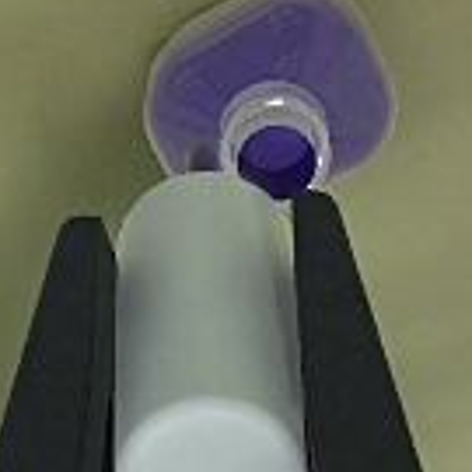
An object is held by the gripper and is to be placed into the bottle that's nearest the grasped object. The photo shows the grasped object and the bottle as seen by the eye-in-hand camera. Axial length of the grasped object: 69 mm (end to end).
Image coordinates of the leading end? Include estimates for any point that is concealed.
x=203, y=152
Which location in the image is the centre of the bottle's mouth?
x=277, y=163
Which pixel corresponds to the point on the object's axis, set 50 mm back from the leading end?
x=207, y=362
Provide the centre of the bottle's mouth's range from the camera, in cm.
17.5 cm
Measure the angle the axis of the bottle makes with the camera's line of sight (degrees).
17°
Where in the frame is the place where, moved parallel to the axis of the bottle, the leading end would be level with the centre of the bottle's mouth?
x=204, y=146
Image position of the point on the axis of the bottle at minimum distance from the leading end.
x=277, y=170
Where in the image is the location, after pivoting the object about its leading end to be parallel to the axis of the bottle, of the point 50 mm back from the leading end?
x=197, y=319
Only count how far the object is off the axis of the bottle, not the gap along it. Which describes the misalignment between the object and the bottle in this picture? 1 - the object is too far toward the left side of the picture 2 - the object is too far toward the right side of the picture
1
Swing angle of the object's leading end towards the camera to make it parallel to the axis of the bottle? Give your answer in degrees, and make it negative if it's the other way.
-5
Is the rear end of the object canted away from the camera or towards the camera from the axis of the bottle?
Away
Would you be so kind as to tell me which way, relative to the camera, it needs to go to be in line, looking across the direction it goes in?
Away from the camera
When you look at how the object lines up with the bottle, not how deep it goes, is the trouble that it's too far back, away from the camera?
No
